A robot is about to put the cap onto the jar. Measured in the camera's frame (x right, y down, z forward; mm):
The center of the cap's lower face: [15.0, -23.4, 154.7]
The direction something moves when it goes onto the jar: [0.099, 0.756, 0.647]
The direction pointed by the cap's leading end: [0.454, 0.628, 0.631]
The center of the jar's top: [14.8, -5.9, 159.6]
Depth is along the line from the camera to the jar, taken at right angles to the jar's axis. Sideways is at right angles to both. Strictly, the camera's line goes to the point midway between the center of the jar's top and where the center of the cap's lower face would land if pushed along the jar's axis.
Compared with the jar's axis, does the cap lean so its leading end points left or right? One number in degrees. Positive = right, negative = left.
21
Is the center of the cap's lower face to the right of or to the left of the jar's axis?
right
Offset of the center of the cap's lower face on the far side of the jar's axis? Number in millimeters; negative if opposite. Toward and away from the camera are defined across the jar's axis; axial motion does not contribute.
8
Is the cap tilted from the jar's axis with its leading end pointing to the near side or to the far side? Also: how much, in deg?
far side, 5°
